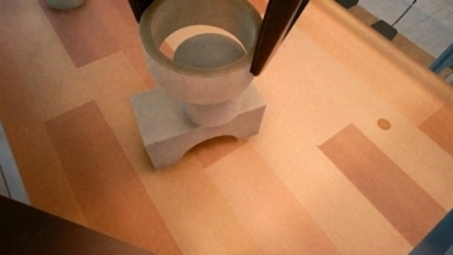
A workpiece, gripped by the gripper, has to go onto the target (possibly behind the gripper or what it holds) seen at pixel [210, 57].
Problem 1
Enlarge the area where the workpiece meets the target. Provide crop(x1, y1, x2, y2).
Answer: crop(90, 0, 280, 190)
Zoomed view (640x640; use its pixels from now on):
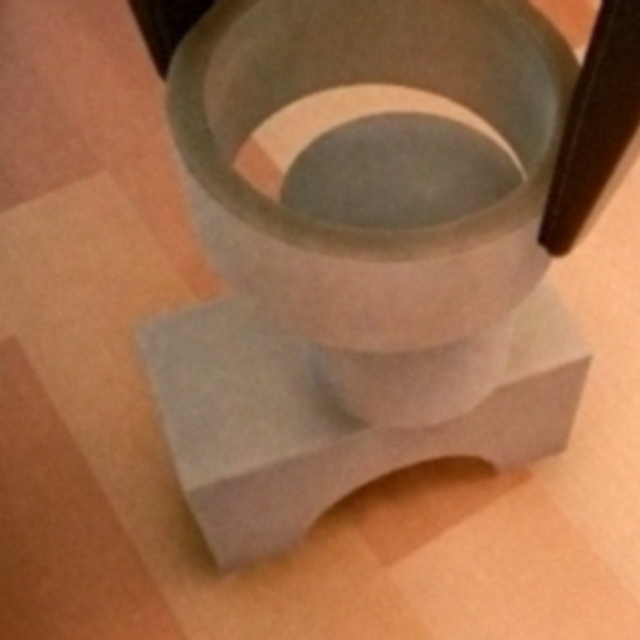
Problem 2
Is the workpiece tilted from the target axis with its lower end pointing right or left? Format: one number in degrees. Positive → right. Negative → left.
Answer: -2
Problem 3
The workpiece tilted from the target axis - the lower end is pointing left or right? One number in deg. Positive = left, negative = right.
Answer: 2
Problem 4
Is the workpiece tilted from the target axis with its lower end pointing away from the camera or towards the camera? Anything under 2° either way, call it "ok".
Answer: Away
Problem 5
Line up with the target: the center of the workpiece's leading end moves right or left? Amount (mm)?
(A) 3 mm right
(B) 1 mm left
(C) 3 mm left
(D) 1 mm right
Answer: A
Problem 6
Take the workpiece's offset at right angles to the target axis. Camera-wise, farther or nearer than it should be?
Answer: Nearer
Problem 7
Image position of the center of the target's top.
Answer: (405, 194)
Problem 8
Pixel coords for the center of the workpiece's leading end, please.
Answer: (381, 196)
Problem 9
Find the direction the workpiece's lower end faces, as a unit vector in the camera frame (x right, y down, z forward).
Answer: [-0.09, 0.44, 0.89]
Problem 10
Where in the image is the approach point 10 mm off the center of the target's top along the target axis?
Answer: (404, 124)
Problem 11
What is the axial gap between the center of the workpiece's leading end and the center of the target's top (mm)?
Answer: 3 mm
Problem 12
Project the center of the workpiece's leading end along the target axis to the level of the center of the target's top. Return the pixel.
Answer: (382, 218)
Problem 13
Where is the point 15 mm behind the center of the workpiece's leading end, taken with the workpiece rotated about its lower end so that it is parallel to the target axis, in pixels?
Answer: (376, 80)
